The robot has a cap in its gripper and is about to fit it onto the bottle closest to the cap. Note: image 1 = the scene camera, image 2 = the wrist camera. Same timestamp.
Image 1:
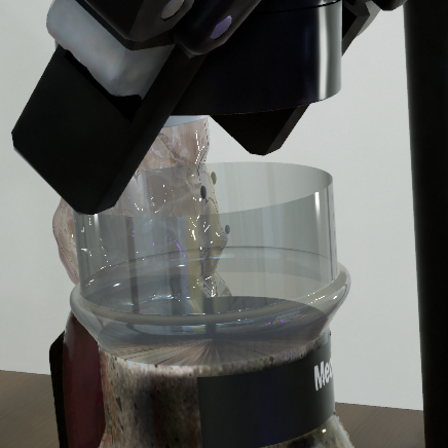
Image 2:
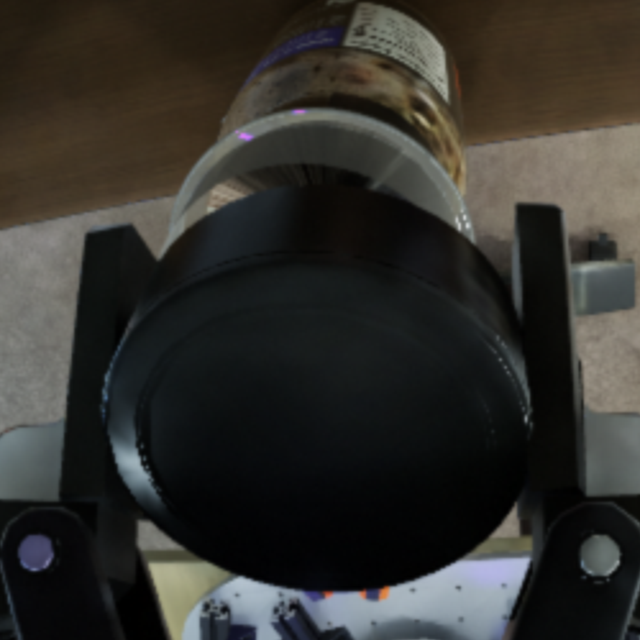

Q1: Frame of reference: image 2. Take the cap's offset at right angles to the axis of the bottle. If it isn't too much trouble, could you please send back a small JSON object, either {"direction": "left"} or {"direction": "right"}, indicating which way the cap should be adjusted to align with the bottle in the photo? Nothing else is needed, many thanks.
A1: {"direction": "left"}

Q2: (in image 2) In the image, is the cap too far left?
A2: No

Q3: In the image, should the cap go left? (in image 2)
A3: Yes

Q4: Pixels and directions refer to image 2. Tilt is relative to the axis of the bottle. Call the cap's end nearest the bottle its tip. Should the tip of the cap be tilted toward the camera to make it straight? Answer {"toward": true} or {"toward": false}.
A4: {"toward": false}

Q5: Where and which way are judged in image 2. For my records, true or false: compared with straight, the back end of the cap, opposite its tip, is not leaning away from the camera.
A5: False

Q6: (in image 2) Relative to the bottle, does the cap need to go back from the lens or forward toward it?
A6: Back from the lens, 3.4 mm.

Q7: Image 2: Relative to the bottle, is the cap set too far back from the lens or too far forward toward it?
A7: Too far forward toward the lens, 3.4 mm.

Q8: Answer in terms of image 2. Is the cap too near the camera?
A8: Yes
